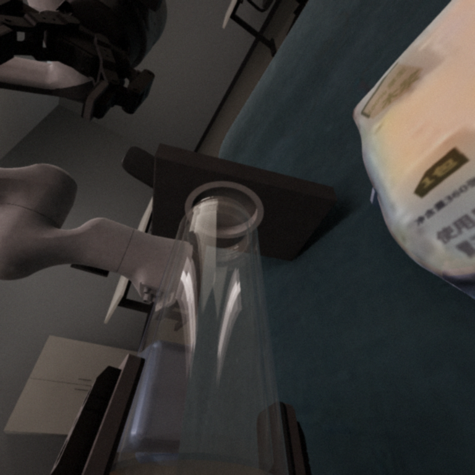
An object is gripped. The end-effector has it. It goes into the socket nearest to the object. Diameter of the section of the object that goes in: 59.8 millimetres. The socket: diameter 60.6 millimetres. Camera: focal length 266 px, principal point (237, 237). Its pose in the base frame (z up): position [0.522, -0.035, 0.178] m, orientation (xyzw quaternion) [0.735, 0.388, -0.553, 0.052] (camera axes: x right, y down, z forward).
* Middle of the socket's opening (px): (224, 212)
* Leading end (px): (219, 224)
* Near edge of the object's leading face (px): (221, 195)
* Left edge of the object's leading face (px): (187, 221)
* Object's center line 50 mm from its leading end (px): (216, 258)
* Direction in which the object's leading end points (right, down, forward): [-0.01, -0.56, 0.83]
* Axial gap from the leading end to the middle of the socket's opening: 9 mm
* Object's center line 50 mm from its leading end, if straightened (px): (215, 270)
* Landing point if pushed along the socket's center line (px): (220, 217)
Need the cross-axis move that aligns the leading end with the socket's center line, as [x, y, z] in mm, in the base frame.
[1.5, 7.0, -0.6]
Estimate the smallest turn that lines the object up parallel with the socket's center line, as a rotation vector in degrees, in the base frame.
[1, 6, -14]
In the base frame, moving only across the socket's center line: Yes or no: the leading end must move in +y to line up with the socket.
Yes
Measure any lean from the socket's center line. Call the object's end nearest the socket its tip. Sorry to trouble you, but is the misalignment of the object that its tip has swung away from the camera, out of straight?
Yes
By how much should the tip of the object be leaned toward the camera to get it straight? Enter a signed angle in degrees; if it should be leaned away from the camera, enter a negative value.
16°
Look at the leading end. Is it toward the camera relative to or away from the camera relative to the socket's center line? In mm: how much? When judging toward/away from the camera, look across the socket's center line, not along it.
Away, 6 mm
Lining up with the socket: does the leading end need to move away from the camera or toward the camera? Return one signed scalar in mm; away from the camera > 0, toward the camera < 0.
-6
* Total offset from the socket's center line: 7 mm
